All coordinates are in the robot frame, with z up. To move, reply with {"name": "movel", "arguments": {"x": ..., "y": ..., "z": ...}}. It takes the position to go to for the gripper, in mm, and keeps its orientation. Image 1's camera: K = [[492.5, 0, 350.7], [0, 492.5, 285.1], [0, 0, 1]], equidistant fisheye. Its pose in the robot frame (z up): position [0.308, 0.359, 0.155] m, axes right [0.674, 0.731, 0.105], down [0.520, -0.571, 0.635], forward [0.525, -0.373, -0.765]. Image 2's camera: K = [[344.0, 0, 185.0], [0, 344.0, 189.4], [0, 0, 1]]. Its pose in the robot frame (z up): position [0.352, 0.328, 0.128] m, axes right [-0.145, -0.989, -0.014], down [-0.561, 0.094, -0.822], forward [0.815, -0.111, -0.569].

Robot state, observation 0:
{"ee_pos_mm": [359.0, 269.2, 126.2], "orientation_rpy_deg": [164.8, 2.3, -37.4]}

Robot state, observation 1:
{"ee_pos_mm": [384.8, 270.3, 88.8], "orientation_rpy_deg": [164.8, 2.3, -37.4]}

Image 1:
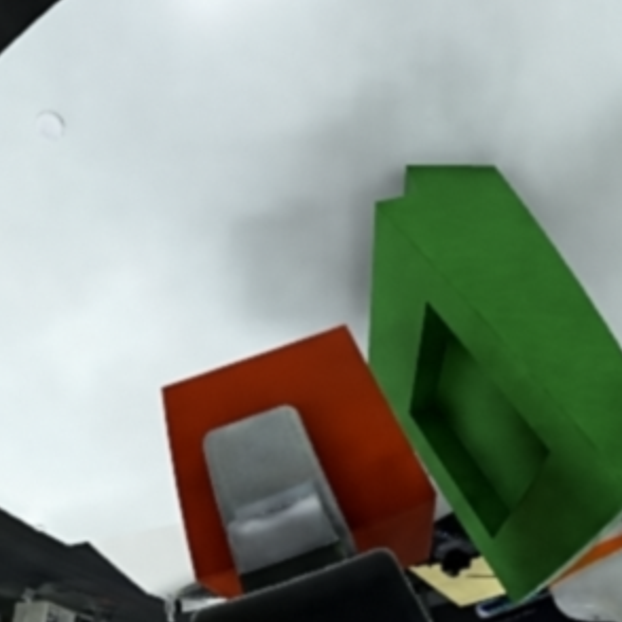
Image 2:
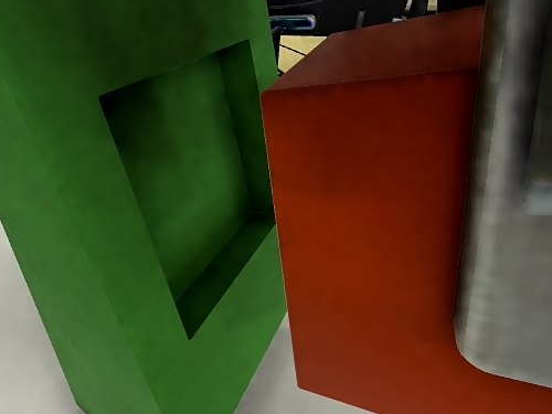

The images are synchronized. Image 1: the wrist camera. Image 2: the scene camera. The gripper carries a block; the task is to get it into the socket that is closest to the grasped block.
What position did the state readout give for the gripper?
[384.8, 270.3, 88.8]
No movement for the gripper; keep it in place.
{"name": "movel", "arguments": {"x": 384.8, "y": 270.3, "z": 88.8}}
